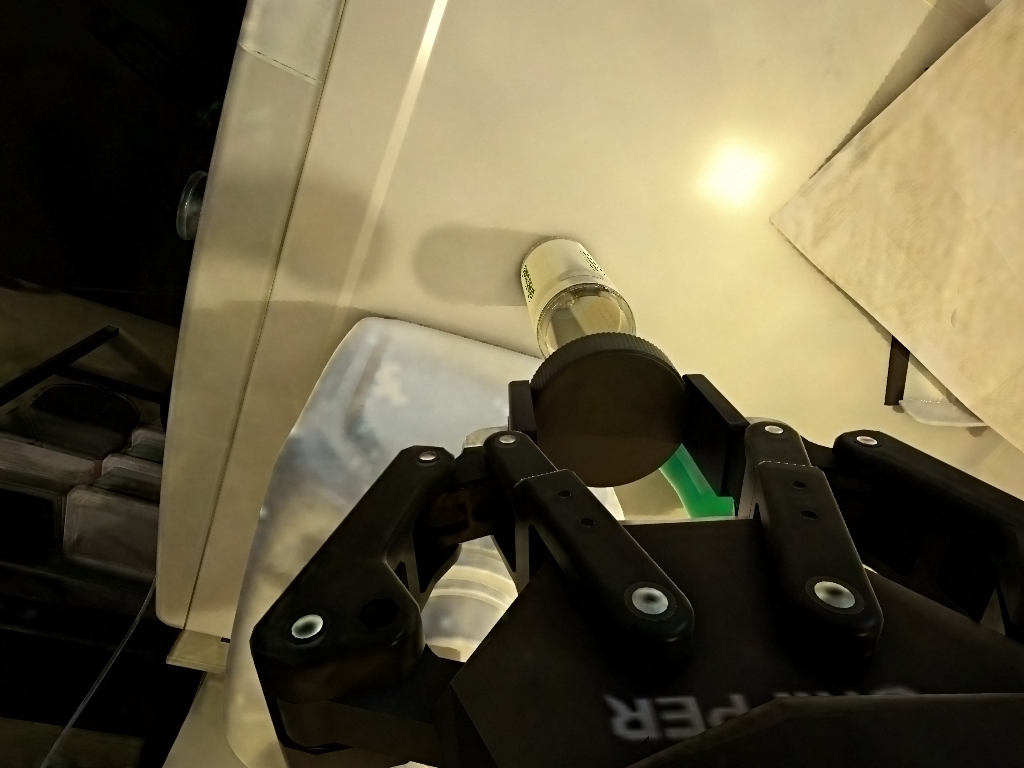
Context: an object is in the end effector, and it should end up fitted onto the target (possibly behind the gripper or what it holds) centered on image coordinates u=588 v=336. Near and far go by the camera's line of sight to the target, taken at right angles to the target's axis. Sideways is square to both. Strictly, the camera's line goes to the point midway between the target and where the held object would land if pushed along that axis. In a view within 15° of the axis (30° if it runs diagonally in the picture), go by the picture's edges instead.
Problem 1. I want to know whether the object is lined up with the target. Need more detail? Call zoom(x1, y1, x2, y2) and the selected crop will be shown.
zoom(420, 160, 720, 460)
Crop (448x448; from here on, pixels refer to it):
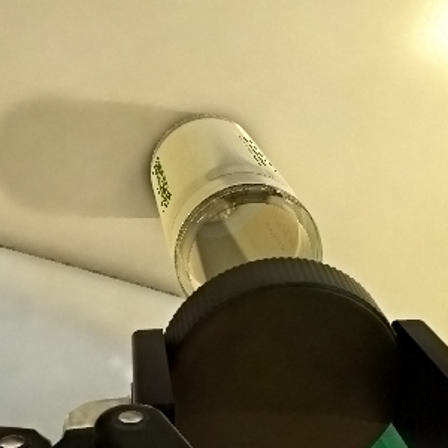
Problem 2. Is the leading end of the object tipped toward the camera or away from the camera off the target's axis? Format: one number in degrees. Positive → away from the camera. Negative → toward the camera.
0
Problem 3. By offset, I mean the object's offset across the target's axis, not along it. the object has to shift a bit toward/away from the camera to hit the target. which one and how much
away, 10 mm
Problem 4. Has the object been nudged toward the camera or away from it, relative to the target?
Toward it
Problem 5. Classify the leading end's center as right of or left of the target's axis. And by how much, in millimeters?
Left, 6 mm
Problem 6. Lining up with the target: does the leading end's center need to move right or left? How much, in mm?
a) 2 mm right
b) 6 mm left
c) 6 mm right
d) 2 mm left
c
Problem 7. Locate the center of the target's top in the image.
(250, 263)
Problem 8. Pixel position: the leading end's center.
(271, 363)
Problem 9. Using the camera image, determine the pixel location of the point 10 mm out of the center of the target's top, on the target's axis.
(257, 276)
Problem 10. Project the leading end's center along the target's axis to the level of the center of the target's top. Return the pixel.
(220, 244)
